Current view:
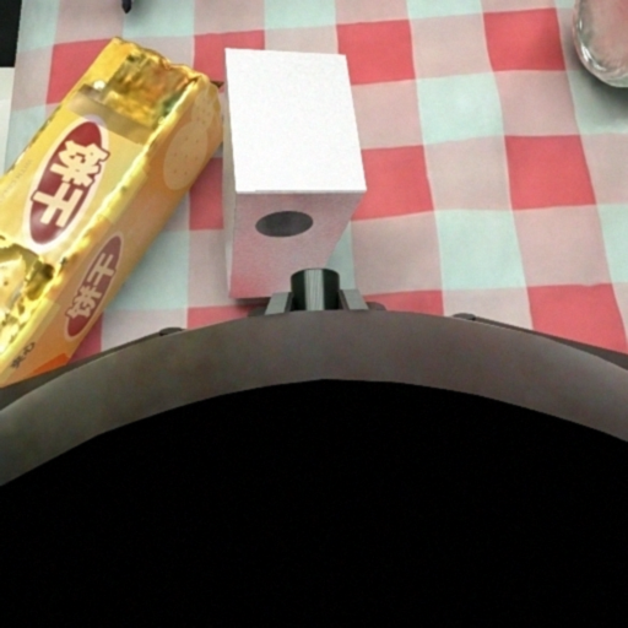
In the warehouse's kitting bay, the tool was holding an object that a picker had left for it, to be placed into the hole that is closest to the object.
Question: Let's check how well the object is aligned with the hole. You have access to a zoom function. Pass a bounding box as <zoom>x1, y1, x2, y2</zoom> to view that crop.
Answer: <zoom>210, 130, 420, 340</zoom>
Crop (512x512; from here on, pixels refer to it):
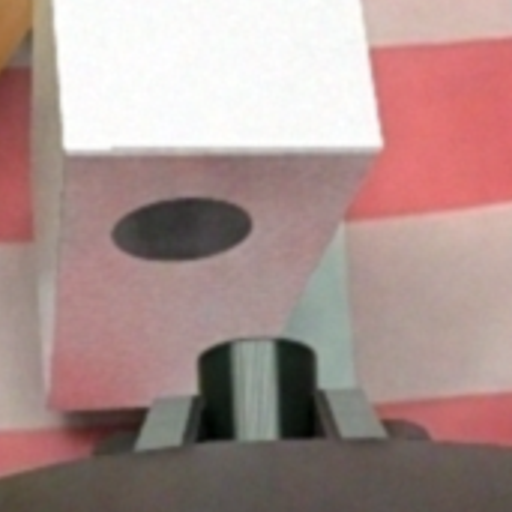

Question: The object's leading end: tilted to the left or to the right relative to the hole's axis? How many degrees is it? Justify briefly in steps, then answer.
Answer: Leading end at (256, 357)
10 mm back along its center line: (260, 429)
If it were straight, that would be at (265, 429)
The difference has a component of 4.8 px to the left
At about 7.63 px/mm, that's 4.8 / 7.63 = 0.6 mm
Its back end leans asin(0.6 / 10) = 3° that way, so its leading end points to the right
Answer: right, 3°

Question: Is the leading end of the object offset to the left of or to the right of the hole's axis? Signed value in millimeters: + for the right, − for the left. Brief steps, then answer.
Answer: Leading end at (256, 357), hole at (182, 231)
Gap along the axis ≈ 17.7 mm
Pushed straight in, it lands at (242, 236)
Its miss has a component of 59.0 px to the right
Scale that way ≈ 7.37 px/mm
Offset = 59.0 / 7.37 = 8.0 mm
Answer: 8.0

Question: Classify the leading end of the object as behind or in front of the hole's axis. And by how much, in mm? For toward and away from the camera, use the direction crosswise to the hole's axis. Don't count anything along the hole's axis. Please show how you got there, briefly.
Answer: Leading end at (256, 357), hole at (182, 231)
Gap along the axis ≈ 17.7 mm
Pushed straight in, it lands at (242, 236)
Its miss has a component of 11.6 px away from the viewer
Scale that way ≈ 3.23 px/mm
Offset = 11.6 / 3.23 = 3.6 mm
Answer: behind, 3.6 mm

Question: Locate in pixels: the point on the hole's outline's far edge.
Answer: (187, 261)

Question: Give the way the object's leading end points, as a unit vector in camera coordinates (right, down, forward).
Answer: [-0.05, -0.96, 0.27]

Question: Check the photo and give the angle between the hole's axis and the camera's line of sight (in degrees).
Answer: 64°

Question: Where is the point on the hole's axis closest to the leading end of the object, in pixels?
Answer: (195, 355)
